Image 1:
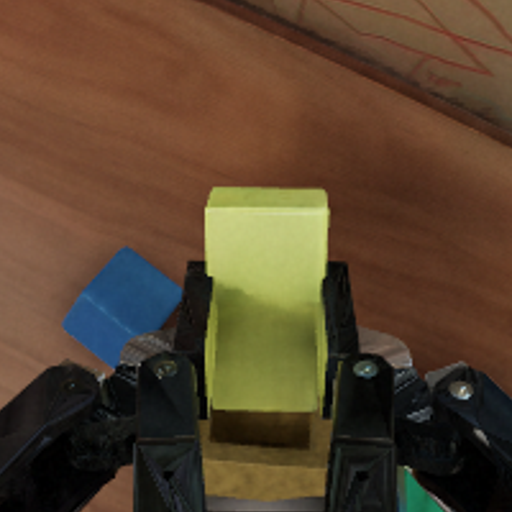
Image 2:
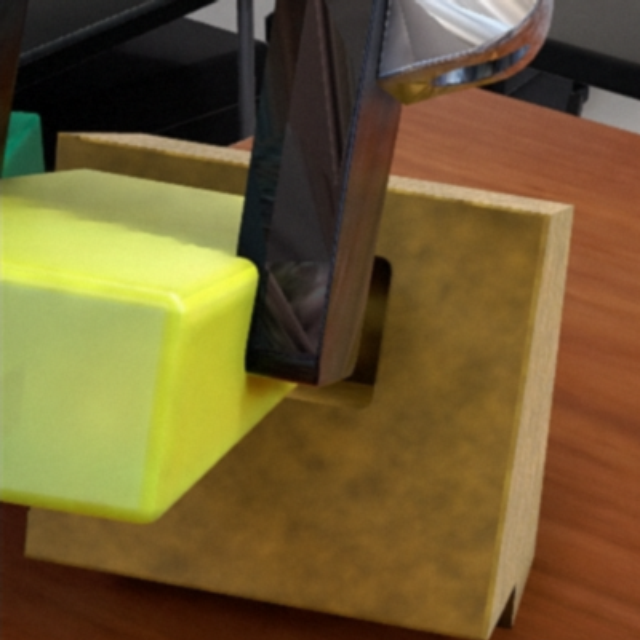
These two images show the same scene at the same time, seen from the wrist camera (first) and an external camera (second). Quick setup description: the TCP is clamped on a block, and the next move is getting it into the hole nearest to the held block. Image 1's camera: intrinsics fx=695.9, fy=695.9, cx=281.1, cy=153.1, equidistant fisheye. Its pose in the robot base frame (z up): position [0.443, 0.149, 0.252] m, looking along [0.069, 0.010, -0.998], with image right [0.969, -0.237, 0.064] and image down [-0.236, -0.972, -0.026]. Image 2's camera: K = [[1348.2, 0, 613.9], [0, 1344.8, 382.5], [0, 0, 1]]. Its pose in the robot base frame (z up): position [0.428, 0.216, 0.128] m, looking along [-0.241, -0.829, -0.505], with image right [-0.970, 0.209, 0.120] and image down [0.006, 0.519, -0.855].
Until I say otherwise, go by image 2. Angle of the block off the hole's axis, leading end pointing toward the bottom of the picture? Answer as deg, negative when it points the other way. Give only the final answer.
-3

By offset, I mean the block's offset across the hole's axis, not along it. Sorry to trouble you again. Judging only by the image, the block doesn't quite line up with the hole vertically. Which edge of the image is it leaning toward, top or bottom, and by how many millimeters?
Top, 6.6 mm

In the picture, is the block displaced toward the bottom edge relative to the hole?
No

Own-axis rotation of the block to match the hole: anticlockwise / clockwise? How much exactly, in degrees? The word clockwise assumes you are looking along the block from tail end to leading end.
anticlockwise, 1°

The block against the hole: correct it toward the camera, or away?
away

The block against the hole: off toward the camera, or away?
toward the camera

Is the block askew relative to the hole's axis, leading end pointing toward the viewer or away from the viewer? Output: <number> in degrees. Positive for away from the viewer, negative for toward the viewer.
+5

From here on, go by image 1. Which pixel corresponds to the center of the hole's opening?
[263, 427]

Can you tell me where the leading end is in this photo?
[265, 396]

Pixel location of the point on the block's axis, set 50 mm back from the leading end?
[268, 235]

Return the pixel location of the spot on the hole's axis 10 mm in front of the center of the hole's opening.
[267, 402]

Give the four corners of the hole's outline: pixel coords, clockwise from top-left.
[211, 403], [314, 412], [318, 450], [208, 442]

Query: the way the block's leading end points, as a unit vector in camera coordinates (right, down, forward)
[-0.02, 0.96, 0.29]

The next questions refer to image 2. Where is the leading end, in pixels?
[208, 262]

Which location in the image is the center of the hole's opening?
[249, 313]

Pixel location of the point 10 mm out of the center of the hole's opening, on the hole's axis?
[217, 324]

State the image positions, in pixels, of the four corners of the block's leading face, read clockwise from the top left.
[74, 165], [358, 215], [338, 356], [61, 309]

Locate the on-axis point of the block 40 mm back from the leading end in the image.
[56, 325]

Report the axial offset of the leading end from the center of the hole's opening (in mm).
18.2 mm

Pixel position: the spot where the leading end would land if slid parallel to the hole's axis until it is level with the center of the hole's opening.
[268, 248]

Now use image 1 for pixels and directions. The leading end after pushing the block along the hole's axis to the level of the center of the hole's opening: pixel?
[258, 443]
